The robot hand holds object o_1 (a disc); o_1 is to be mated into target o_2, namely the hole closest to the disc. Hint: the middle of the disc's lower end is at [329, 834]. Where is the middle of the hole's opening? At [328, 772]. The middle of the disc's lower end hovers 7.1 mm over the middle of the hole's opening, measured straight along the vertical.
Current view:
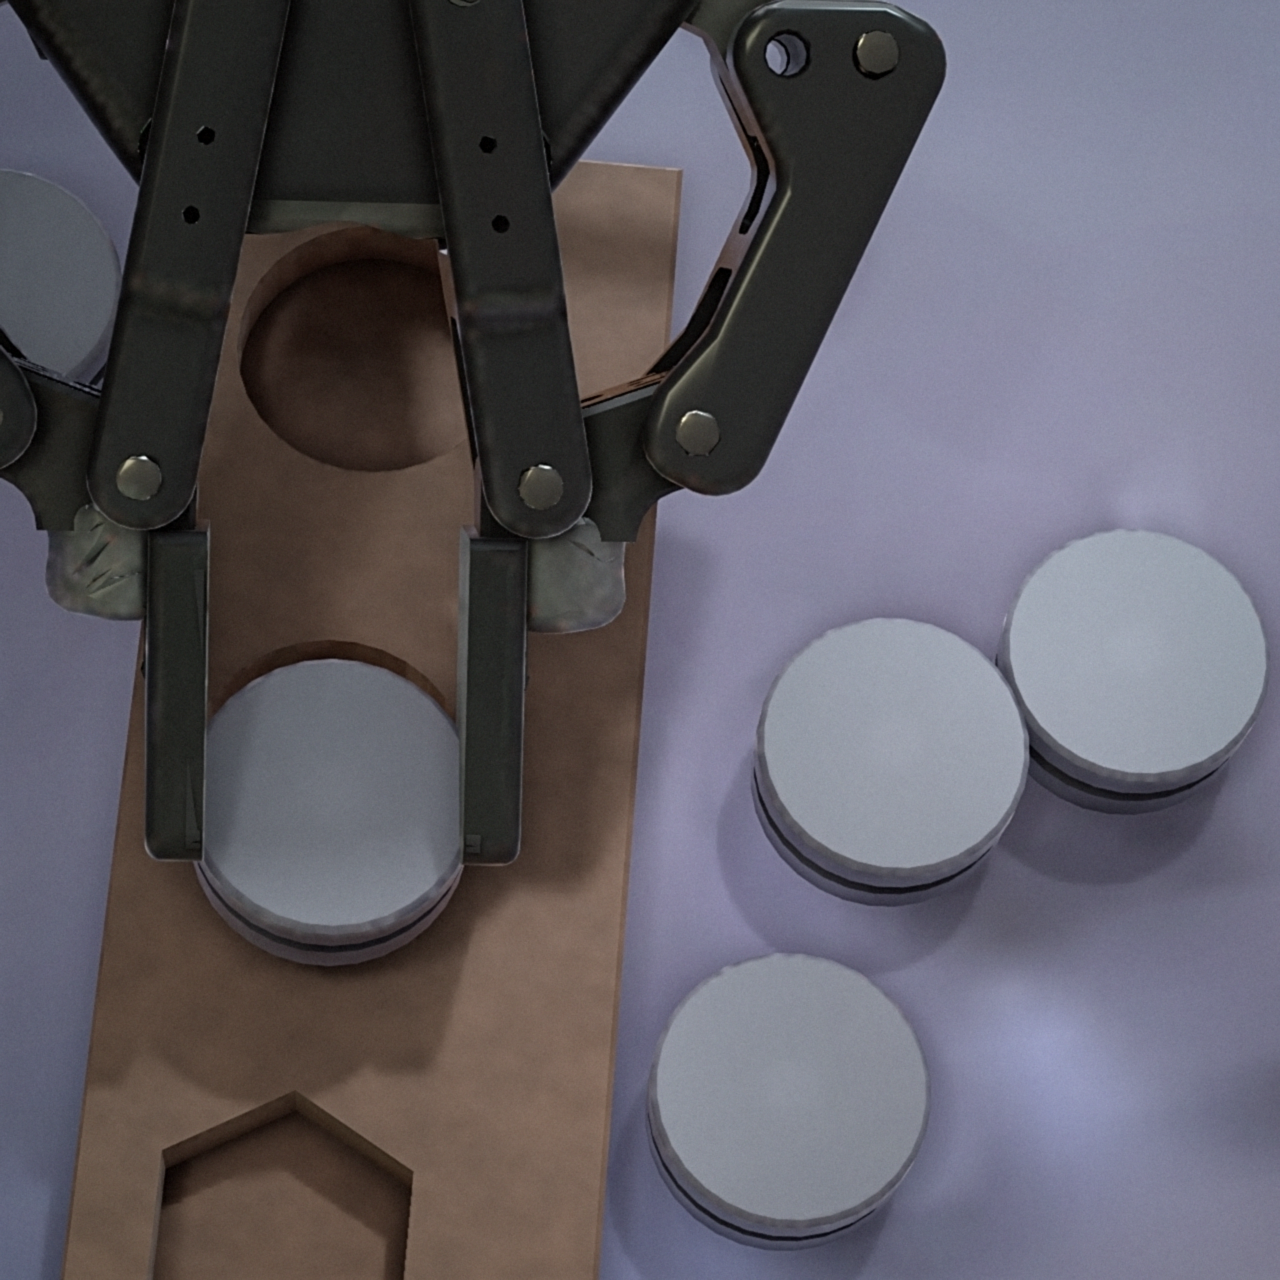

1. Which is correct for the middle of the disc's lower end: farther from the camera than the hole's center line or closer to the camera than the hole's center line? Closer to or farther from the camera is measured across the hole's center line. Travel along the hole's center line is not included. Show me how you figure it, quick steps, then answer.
Leading end at [329, 834], hole at [328, 772]
Gap along the axis ≈ 7.1 mm
Pushed straight in, it lands at [329, 852]
Its miss has a component of 80.5 px closer to the camera
Scale that way ≈ 7.72 px/mm
Offset = 80.5 / 7.72 = 10.4 mm
=> closer

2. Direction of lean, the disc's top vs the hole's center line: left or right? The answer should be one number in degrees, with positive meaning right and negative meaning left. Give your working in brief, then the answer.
Leading end at [329, 834]
10 mm back along its center line: [331, 808]
If it were straight, that would be at [328, 808]
The difference has a component of 2.9 px right
At about 8.45 px/mm, that's 2.9 / 8.45 = 0.3 mm
Its top leans asin(0.3 / 10) = 2° that way, so its leading end points left
=> 2
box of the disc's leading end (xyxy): [190, 704, 467, 967]
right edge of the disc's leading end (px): [467, 832]
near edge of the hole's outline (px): [331, 907]
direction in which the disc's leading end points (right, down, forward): [-0.10, 0.35, 0.93]
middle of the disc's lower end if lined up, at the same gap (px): [328, 753]
